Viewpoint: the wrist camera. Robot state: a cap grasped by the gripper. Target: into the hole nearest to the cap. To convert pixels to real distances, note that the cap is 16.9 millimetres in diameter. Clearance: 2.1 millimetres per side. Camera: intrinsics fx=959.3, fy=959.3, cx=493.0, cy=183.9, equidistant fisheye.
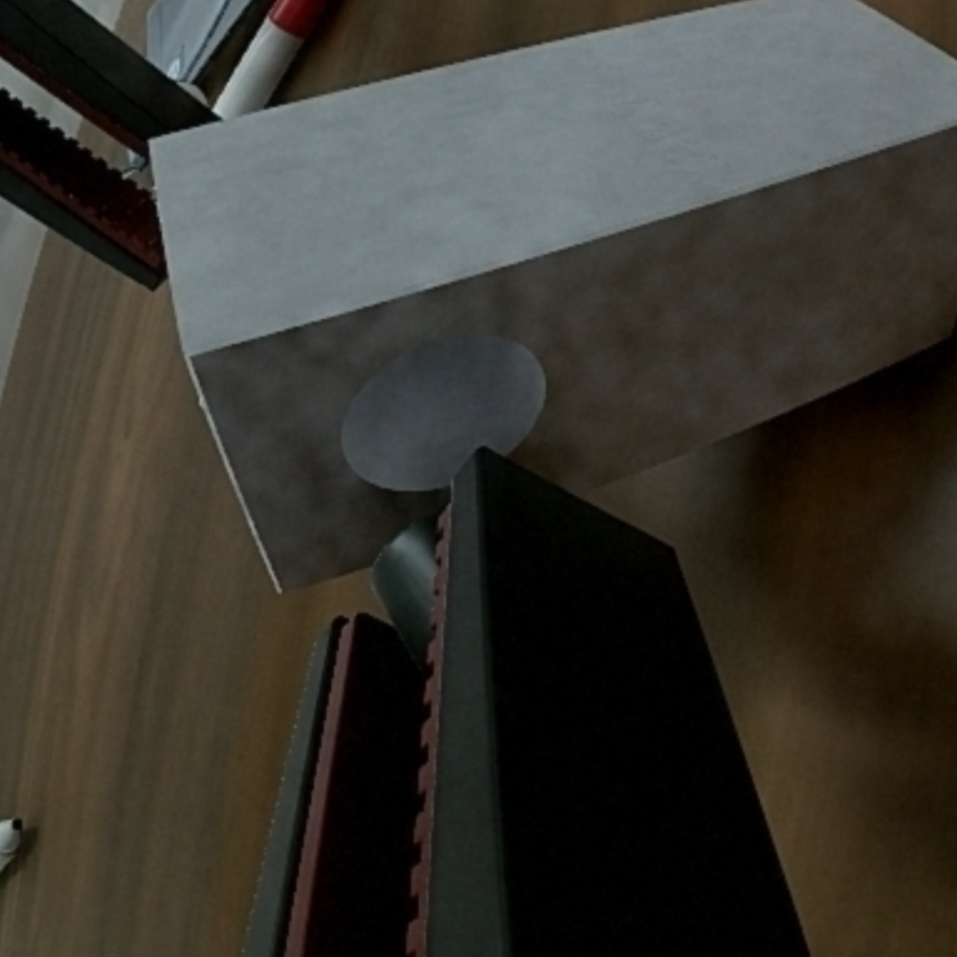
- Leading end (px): [444, 547]
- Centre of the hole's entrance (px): [446, 418]
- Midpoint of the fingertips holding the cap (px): [489, 626]
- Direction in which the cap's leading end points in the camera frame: [-0.48, -0.56, 0.67]
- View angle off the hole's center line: 49.5°
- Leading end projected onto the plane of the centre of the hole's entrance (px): [424, 501]

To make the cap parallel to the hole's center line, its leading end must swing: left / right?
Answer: Right

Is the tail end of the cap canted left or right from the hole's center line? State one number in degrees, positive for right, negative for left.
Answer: 5.9

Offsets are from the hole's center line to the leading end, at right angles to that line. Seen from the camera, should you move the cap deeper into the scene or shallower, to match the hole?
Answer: Shallower

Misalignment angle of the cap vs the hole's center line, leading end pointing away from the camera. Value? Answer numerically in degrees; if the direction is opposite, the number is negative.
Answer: -7.5

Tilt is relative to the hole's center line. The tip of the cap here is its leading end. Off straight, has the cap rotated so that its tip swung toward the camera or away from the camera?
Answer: Toward the camera
